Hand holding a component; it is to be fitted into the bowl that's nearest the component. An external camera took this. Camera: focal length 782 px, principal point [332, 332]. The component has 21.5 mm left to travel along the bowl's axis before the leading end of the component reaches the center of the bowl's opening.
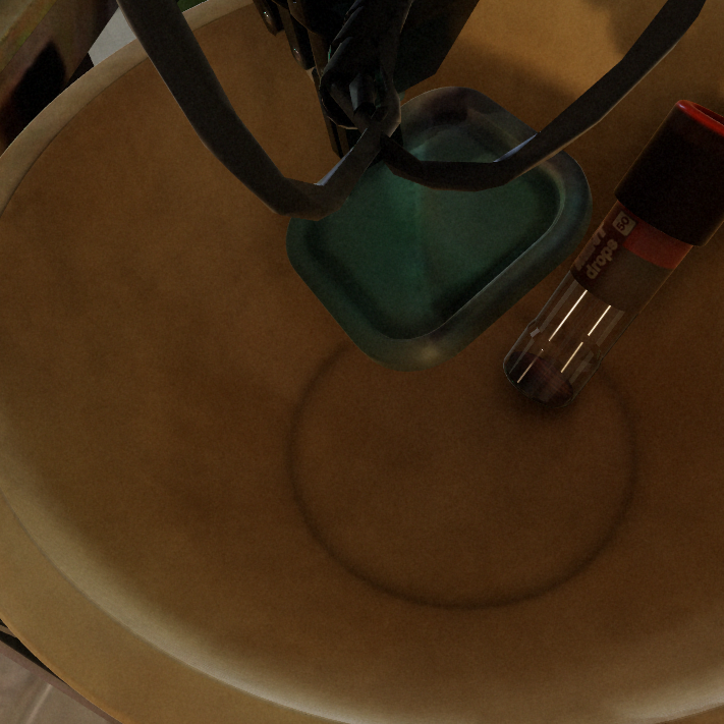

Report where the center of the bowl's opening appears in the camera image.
[455, 321]
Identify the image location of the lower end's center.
[429, 225]
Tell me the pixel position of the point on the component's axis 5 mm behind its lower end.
[424, 217]
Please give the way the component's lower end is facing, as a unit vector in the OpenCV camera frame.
[0.45, 0.41, 0.79]
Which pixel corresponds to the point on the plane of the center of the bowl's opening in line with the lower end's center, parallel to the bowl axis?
[432, 267]
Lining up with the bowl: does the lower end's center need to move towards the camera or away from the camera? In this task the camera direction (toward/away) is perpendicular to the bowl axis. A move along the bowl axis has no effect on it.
Towards
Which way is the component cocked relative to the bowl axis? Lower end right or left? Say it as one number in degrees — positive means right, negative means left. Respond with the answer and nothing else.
+18
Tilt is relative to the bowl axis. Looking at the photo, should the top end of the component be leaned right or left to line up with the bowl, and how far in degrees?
Right, 18°
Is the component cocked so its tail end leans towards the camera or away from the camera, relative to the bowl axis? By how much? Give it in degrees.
Towards, 12°
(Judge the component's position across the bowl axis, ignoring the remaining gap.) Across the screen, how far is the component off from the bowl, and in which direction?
6.8 mm to the left
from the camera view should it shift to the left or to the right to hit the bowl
to the right
